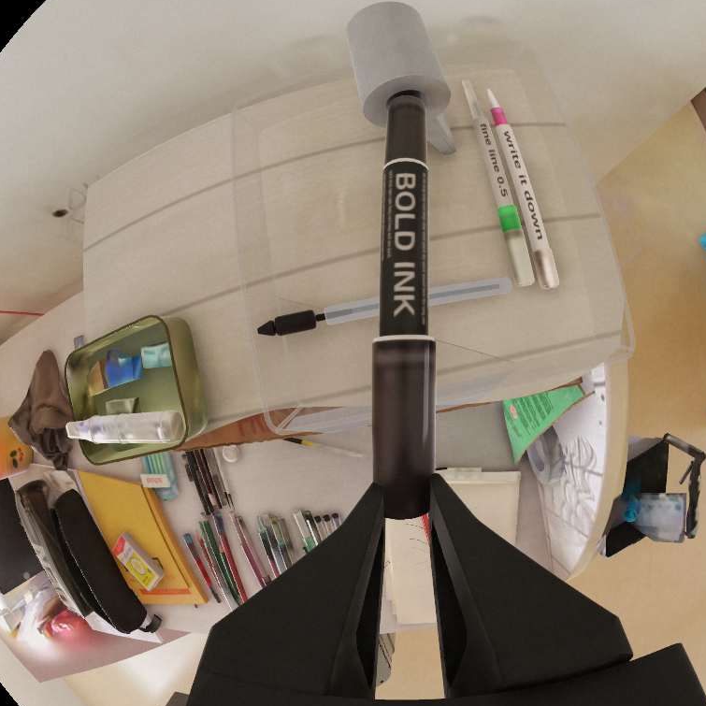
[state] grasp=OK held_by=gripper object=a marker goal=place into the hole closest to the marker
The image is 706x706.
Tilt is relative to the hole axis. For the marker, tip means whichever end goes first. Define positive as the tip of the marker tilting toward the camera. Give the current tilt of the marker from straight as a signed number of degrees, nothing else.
-5.3

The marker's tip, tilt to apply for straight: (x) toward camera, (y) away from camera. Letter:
x

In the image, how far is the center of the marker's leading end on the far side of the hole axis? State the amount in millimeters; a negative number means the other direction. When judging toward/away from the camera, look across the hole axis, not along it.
-5.7
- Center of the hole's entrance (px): (407,104)
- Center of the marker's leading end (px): (407,104)
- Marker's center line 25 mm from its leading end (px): (406,153)
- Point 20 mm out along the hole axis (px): (418,141)
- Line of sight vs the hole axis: 51.3°
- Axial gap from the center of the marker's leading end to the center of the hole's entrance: 4.6 mm
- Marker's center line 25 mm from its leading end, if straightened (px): (421,154)
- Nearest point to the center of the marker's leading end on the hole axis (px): (409,112)
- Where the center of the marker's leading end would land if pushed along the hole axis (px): (405,95)
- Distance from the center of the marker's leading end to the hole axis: 5.7 mm
